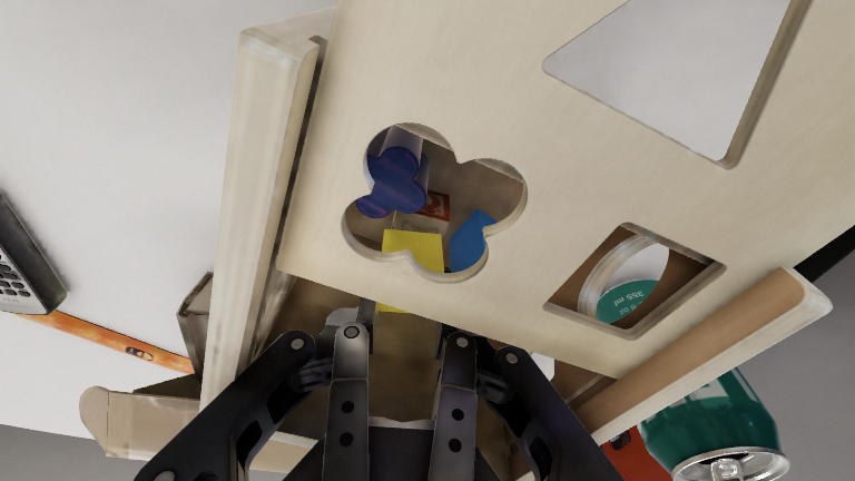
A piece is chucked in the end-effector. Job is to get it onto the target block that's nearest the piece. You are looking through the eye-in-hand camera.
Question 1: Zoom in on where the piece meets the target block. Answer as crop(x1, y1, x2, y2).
crop(360, 170, 490, 300)
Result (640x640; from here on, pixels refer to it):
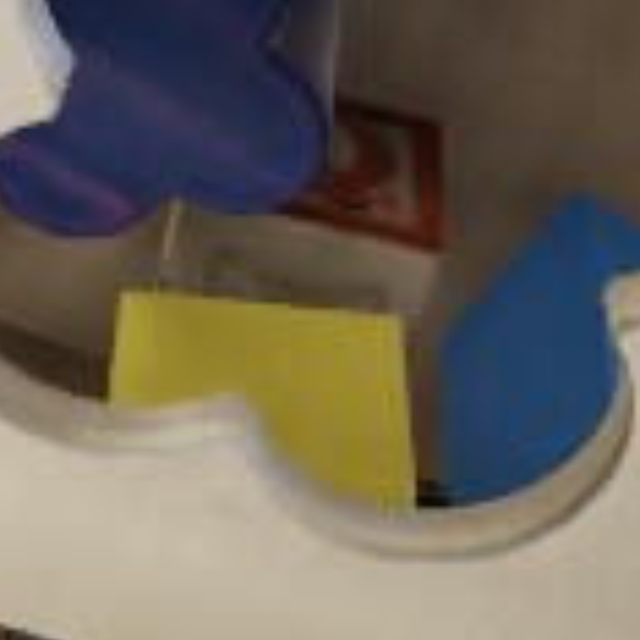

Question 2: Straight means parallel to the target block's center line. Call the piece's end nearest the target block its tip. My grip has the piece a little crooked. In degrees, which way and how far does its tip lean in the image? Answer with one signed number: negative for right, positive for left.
3.5°

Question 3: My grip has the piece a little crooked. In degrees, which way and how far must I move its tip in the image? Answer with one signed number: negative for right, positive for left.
-3.5°

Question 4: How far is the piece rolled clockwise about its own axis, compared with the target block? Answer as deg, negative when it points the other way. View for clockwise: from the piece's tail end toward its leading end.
-6.8

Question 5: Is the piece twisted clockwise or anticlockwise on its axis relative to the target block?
anticlockwise

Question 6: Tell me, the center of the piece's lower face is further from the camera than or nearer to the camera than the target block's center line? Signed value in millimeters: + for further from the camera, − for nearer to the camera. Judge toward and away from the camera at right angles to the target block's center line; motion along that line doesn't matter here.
4.0

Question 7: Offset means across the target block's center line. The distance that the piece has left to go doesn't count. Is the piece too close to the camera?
No.

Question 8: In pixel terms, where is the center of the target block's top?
(283, 330)

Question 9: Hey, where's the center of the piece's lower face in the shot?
(247, 406)

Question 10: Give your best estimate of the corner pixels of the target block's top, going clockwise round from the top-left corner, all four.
(183, 187), (447, 252), (372, 457), (130, 402)

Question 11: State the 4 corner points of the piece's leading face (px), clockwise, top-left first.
(121, 286), (401, 314), (359, 513), (104, 492)

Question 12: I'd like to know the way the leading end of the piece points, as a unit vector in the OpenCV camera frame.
[-0.02, -0.64, 0.77]

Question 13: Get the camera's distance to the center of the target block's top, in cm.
19.7 cm

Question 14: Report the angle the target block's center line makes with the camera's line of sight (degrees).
36.3

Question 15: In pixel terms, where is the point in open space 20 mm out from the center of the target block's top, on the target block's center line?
(272, 443)

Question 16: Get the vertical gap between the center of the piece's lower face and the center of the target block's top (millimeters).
9.6

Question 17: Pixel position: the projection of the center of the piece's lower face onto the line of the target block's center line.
(278, 381)

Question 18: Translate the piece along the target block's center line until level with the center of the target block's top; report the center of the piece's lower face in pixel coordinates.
(253, 354)

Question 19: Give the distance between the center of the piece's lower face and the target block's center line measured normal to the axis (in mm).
5.1
